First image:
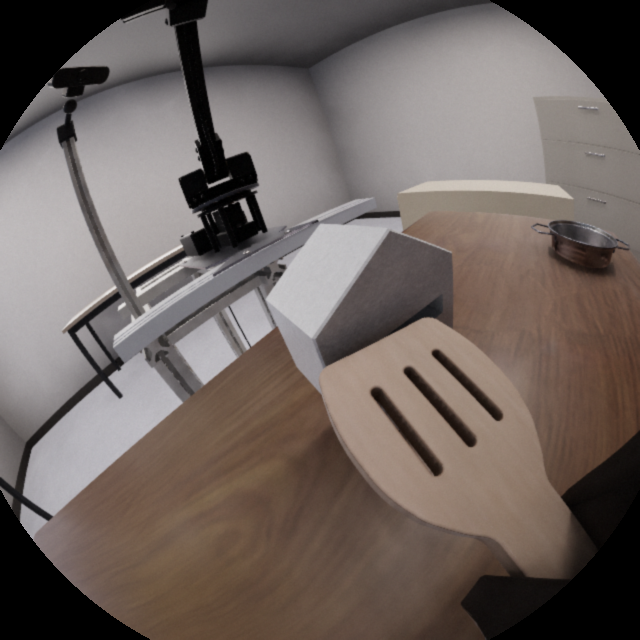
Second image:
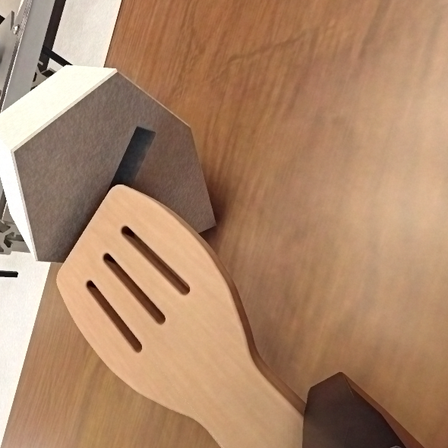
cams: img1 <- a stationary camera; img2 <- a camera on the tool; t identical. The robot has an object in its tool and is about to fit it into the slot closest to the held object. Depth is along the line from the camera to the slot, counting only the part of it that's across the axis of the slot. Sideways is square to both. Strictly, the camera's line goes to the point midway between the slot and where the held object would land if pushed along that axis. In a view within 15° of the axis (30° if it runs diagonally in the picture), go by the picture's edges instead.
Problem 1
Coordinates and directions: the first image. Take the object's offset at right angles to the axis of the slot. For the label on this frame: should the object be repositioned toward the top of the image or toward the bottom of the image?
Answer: Top
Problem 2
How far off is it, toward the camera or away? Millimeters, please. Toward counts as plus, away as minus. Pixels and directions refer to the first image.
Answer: +14.5 mm
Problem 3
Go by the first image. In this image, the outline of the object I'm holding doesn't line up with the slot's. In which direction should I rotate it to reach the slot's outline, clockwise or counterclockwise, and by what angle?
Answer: Counterclockwise, 4°.
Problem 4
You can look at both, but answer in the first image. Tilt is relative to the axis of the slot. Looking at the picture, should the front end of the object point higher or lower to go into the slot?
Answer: lower
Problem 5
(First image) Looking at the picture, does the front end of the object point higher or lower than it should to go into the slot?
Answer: higher
